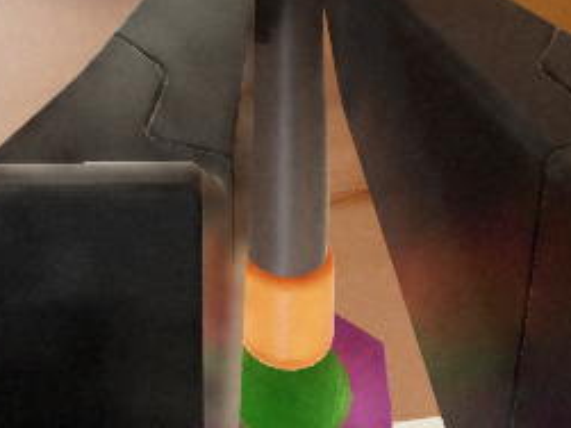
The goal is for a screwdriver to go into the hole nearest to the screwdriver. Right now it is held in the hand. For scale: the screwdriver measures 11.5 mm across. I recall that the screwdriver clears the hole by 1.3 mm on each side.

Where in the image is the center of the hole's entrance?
(284, 381)
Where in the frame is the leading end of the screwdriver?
(285, 336)
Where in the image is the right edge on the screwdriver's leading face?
(333, 344)
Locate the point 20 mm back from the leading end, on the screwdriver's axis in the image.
(285, 191)
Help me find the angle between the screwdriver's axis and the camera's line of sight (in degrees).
47°
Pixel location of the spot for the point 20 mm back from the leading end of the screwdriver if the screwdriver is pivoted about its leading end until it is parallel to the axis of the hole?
(299, 209)
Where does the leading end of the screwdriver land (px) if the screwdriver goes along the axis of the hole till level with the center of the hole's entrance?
(283, 349)
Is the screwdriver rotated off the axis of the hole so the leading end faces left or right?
Right
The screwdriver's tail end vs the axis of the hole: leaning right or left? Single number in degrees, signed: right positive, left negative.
-5
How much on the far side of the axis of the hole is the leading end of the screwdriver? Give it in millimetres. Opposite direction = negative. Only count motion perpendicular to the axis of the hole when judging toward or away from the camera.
4.1
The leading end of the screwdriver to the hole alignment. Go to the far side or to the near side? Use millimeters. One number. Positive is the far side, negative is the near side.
-4.1
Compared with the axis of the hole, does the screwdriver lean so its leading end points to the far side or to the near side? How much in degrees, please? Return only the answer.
Near side, 7°
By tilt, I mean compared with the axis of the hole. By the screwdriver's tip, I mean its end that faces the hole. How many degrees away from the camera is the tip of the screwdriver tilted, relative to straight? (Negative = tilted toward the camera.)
-7°
